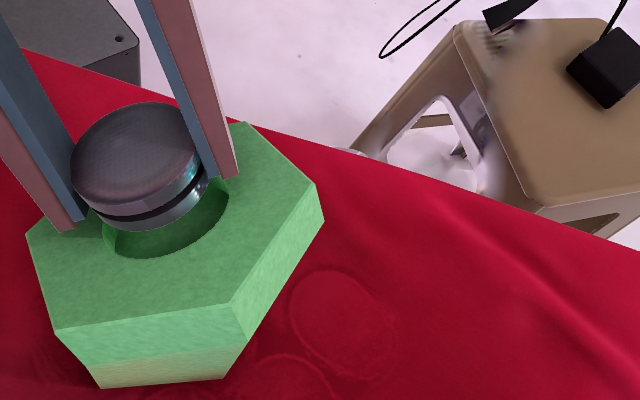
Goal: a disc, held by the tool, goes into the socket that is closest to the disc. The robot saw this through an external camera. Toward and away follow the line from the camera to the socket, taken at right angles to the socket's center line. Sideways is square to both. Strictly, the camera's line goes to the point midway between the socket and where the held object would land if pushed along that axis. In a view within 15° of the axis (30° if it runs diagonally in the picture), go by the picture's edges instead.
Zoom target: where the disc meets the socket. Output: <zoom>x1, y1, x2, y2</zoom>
<zoom>50, 70, 320, 340</zoom>
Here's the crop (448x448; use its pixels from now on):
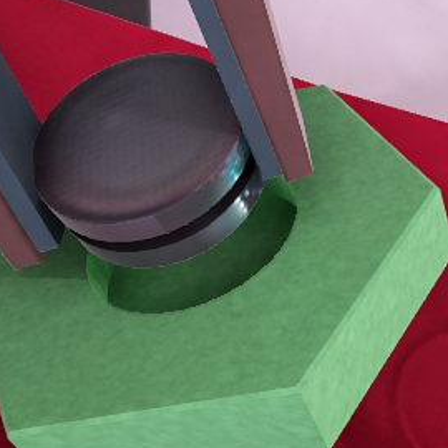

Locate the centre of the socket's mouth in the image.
(192, 229)

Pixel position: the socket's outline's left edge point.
(88, 280)

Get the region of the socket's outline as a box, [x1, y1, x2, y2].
[86, 158, 297, 313]

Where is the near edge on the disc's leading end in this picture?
(209, 251)

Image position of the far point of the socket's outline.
(163, 174)

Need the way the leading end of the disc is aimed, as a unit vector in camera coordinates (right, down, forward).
[0.13, 0.55, 0.83]

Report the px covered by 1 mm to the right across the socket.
6.3

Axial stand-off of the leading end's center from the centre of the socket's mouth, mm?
6.8 mm

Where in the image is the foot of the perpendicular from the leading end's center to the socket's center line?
(175, 199)

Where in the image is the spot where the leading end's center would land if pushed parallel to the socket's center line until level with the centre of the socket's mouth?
(185, 211)

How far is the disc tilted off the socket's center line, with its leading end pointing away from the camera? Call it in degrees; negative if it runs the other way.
12

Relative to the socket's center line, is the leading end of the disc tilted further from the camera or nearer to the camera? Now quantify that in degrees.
Further, 12 degrees

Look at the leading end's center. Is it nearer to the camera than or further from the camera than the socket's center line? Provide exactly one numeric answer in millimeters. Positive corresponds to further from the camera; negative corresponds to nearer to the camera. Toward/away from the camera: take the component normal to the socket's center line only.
5.1

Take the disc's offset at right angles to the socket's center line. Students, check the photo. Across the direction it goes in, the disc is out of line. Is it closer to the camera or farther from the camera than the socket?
Farther

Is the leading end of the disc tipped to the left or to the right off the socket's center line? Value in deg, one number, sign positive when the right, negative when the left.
4
